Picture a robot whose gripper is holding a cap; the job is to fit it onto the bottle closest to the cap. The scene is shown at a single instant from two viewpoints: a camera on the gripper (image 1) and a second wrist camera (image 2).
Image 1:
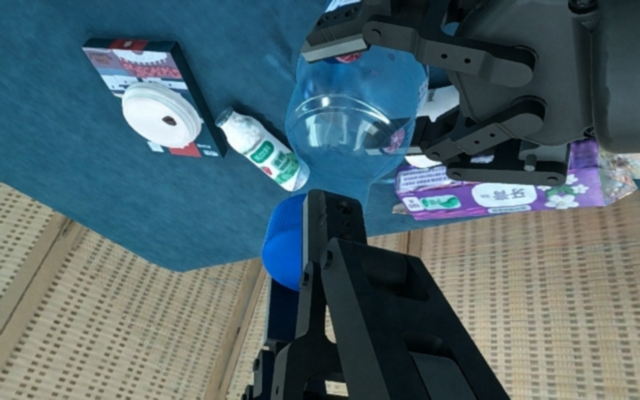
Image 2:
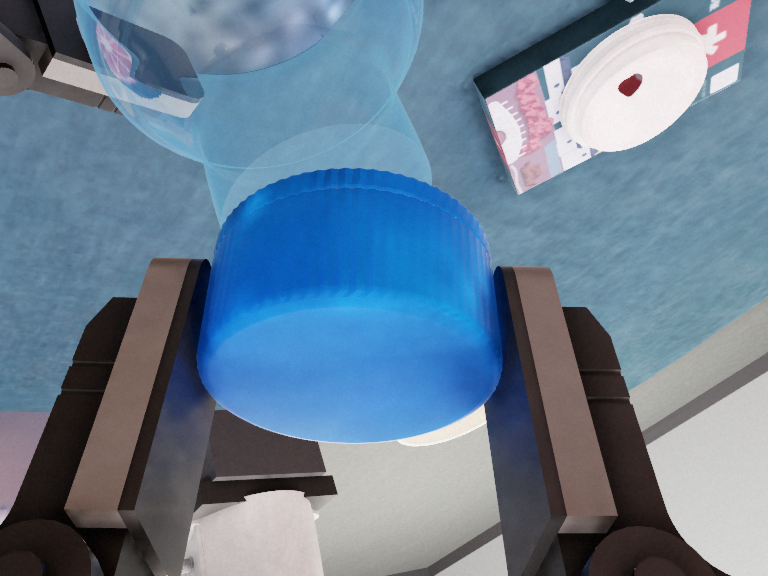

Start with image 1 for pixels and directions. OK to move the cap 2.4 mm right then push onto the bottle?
Not yet. Tilt the cap's back end 5° left and 17° away from the camera, pivoting on its leading end. Then make that move, and push it straight on.
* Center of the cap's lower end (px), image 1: [315, 228]
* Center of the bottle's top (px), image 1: [326, 210]
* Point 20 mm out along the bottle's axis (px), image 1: [316, 250]
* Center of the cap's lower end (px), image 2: [353, 266]
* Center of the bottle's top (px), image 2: [330, 209]
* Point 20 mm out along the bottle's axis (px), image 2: [369, 313]
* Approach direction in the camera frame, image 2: [-0.31, -0.79, 0.53]
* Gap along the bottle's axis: 10.0 mm
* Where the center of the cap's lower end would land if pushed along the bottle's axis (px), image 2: [335, 218]
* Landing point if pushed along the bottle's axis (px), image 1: [320, 209]
